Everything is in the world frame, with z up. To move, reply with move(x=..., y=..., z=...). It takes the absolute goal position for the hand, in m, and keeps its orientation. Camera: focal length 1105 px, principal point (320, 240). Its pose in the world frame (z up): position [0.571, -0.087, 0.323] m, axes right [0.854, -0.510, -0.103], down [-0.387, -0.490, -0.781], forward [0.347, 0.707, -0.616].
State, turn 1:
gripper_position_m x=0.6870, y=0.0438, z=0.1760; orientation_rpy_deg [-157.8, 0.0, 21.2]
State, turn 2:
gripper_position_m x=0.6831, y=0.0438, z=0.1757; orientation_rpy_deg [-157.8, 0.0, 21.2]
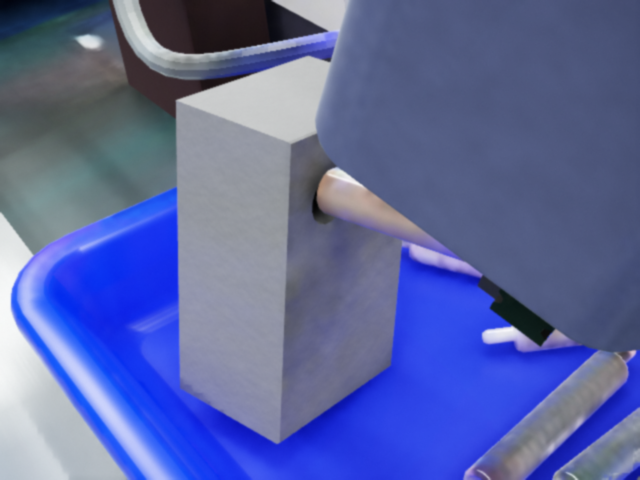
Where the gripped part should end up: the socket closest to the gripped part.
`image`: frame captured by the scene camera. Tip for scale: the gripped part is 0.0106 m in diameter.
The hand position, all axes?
x=0.6831, y=0.0438, z=0.1757
